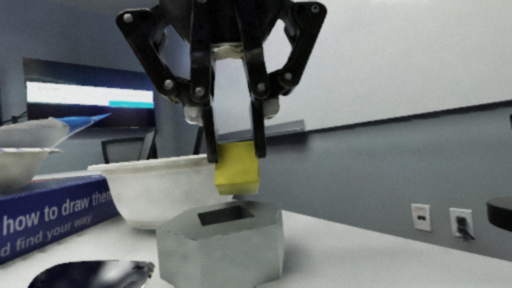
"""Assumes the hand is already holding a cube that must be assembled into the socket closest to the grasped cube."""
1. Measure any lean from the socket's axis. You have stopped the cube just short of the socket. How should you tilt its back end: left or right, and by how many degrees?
Left, 4°
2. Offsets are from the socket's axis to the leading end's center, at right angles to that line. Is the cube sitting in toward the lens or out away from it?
out
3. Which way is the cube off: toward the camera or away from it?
Away from the camera, 17.5 mm.
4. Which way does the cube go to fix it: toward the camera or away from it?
Toward the camera, 17.5 mm.
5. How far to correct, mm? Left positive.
10.1 mm
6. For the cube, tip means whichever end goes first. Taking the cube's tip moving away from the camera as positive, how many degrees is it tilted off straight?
-24°
